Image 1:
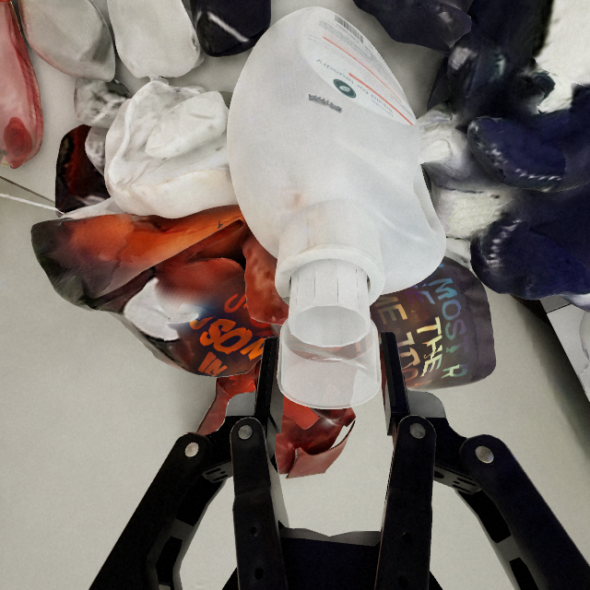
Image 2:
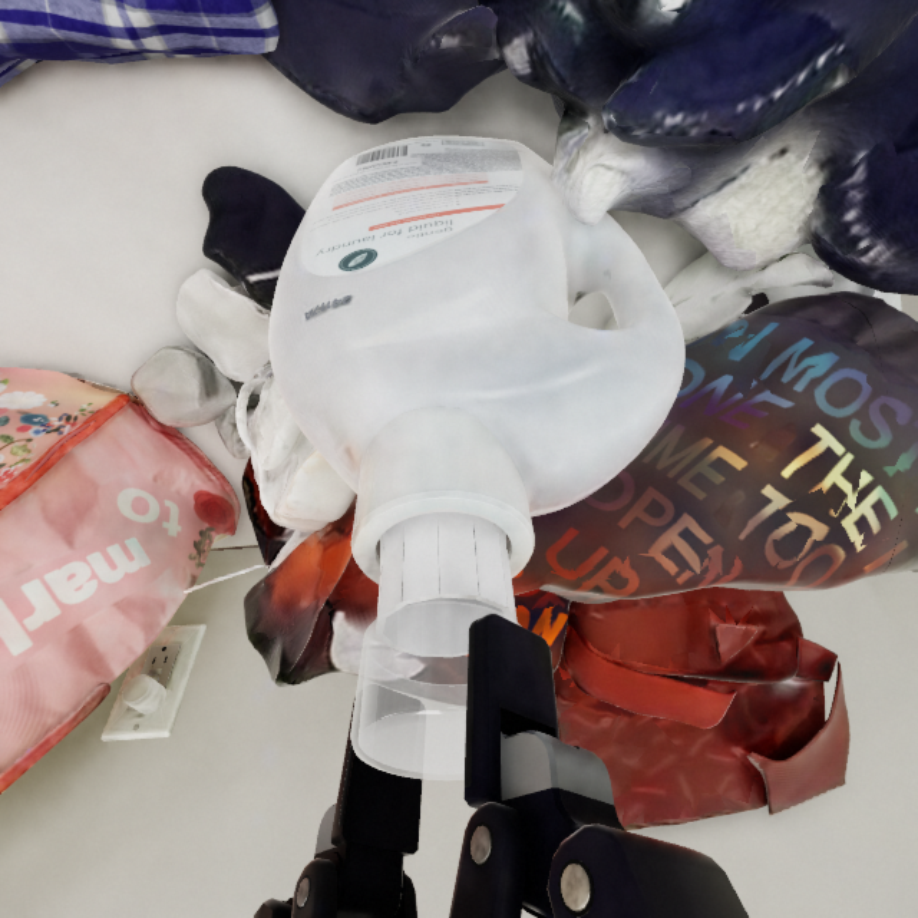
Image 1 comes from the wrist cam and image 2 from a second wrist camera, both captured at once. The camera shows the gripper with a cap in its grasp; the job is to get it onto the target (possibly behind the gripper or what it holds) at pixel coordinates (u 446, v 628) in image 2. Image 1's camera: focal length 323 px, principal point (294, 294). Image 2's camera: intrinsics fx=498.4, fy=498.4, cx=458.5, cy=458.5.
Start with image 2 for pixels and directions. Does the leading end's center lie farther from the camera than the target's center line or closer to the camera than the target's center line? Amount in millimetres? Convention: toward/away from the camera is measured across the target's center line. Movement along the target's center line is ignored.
0.5 mm farther
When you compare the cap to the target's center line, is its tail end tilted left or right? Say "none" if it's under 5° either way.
none
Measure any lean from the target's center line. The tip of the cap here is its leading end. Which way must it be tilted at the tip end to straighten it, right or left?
left
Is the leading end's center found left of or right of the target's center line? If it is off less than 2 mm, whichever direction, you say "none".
none
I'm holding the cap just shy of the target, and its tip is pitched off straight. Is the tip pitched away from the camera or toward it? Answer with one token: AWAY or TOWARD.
AWAY
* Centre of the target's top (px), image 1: (329, 327)
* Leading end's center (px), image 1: (328, 336)
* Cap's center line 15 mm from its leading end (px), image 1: (328, 364)
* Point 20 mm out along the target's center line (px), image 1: (329, 365)
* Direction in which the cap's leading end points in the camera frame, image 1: [0.06, -0.72, 0.69]
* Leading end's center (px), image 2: (447, 647)
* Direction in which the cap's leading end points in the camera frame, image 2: [0.02, -0.66, 0.75]
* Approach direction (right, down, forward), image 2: [-0.05, -0.72, 0.69]
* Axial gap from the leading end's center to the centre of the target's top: 5.2 mm
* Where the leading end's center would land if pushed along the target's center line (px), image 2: (446, 629)
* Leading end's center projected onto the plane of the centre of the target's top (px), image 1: (328, 327)
